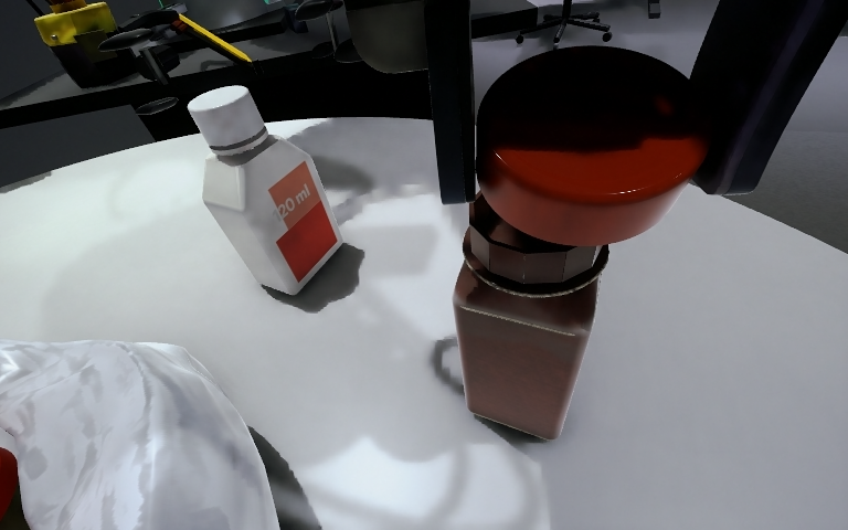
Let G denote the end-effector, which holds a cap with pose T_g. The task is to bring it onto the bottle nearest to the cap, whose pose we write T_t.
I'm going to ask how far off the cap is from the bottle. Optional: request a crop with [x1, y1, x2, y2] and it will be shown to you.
[400, 0, 840, 440]
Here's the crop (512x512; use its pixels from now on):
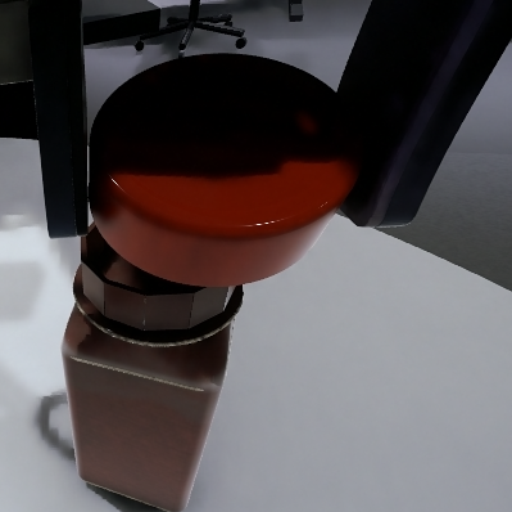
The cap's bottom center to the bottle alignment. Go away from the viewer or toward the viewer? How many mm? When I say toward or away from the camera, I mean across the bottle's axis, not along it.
Away, 6.9 mm
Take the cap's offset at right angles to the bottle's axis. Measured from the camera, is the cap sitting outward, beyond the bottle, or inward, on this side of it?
Inward
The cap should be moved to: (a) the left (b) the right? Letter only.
a
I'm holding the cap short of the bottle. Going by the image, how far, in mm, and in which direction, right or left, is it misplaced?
7.8 mm, right
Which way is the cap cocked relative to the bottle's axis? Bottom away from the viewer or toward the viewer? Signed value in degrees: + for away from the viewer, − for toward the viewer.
16
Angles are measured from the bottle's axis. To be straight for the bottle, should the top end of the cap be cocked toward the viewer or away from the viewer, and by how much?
Away from the viewer, 16°
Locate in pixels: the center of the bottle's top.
(157, 241)
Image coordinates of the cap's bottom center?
(201, 190)
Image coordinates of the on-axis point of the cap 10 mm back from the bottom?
(213, 150)
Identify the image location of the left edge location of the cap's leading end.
(90, 182)
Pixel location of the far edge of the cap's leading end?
(210, 115)
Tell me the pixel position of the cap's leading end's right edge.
(327, 200)
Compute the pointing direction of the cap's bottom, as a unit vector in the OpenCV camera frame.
[0.15, 0.48, 0.87]
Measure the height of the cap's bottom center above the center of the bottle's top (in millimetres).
18.0 mm
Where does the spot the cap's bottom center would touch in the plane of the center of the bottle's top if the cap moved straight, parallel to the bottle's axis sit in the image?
(190, 262)
